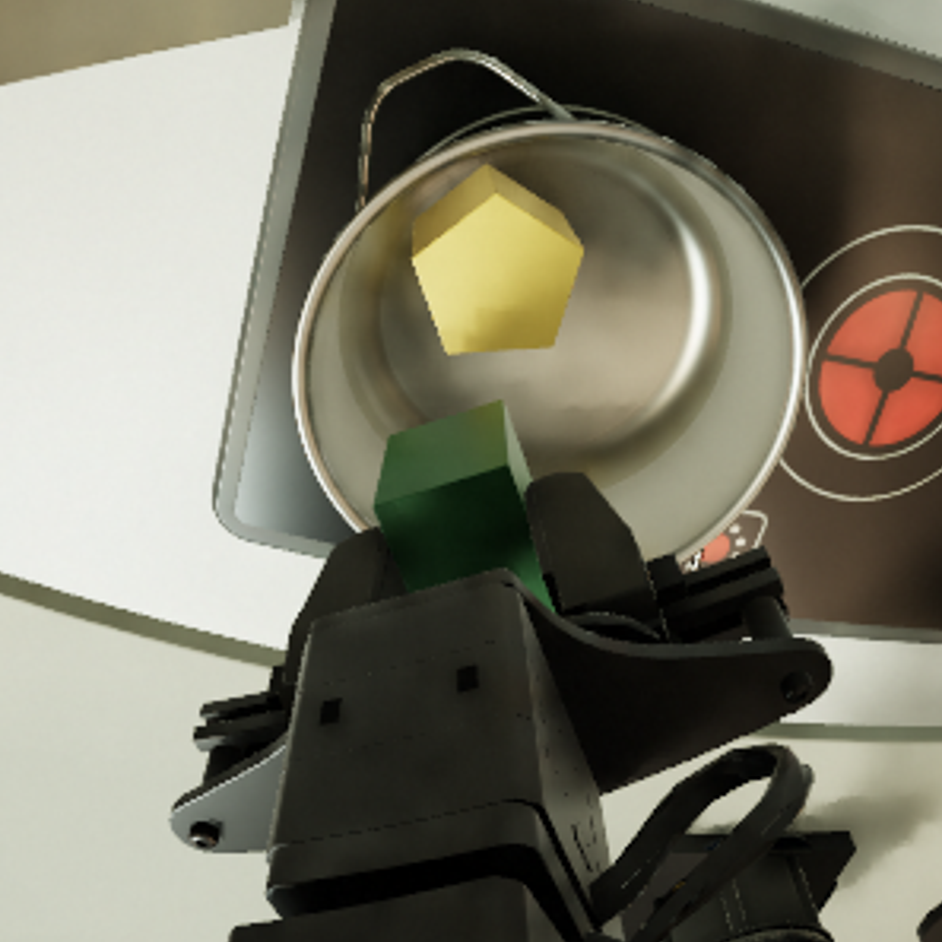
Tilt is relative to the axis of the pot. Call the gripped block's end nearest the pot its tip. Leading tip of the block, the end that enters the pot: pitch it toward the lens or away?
Toward the lens
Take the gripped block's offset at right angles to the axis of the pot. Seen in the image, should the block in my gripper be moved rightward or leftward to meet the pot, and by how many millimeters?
Rightward, 22.9 mm
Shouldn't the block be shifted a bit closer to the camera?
Yes
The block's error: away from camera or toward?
Away from the camera.
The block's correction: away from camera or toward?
Toward the camera.
